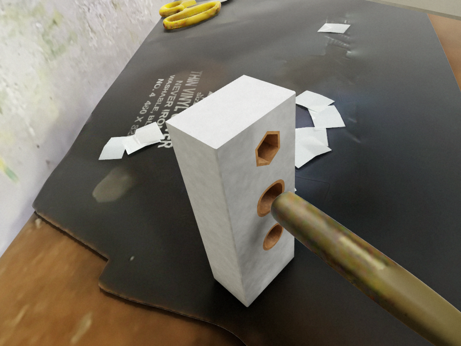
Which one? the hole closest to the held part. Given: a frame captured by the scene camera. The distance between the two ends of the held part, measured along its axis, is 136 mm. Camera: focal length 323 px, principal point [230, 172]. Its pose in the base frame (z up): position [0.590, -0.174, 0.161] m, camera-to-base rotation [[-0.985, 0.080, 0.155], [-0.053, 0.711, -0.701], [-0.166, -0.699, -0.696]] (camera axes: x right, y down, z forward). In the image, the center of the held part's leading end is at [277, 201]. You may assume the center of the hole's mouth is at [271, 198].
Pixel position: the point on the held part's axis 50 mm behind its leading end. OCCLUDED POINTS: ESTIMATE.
[403, 296]
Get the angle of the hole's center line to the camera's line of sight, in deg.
63 deg
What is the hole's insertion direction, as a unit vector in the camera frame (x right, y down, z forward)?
[-0.70, -0.41, 0.58]
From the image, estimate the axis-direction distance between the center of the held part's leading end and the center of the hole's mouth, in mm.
4.1 mm
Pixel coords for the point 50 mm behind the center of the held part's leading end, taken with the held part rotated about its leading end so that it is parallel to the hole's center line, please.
[413, 281]
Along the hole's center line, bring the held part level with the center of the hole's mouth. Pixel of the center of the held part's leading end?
[269, 196]
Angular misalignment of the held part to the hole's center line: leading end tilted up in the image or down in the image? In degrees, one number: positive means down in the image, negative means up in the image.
-6
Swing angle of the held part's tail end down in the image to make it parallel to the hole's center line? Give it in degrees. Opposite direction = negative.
-6
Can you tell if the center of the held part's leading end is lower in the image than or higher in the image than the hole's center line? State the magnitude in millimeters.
Higher, 0.2 mm
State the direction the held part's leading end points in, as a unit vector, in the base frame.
[0.69, -0.72, 0.06]
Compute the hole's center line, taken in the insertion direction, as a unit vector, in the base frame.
[0.75, -0.66, 0.00]
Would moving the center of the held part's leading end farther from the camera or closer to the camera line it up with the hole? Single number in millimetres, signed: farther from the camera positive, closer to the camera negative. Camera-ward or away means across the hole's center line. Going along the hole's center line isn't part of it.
1.8
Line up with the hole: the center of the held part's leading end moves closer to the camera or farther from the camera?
Farther
